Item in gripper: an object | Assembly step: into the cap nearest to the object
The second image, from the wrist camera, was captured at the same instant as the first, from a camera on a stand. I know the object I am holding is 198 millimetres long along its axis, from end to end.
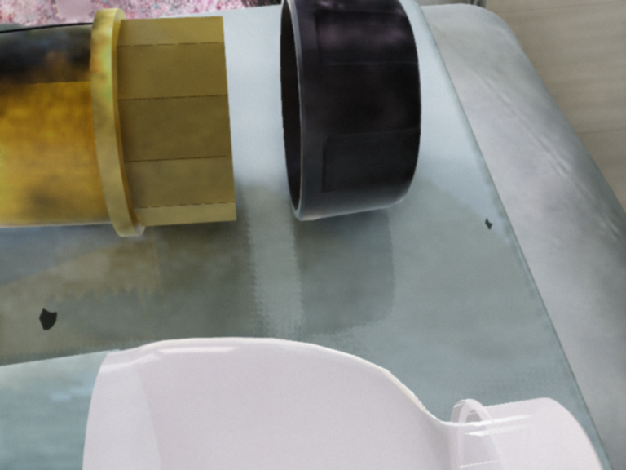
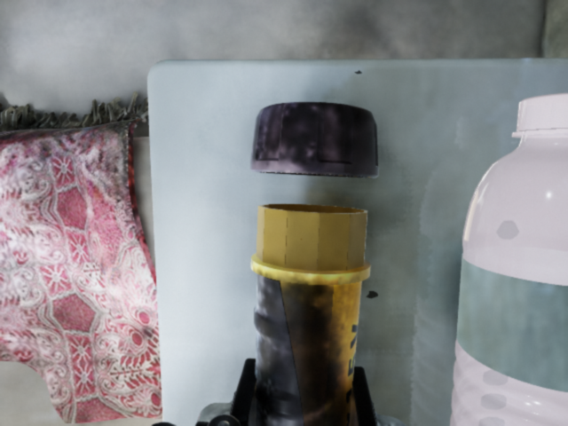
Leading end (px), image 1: (229, 120)
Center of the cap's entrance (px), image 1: (289, 107)
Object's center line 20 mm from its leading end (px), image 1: (140, 124)
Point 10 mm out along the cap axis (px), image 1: (246, 109)
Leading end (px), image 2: (313, 208)
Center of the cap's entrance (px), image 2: (313, 174)
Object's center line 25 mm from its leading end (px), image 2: (310, 266)
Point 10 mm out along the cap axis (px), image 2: (312, 199)
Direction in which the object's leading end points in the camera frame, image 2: [0.05, -0.99, -0.09]
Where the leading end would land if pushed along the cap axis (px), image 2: (314, 174)
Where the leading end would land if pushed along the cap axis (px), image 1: (289, 117)
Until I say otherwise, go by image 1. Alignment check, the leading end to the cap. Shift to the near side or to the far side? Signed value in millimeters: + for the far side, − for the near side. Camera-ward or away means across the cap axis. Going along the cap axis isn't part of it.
-1.0
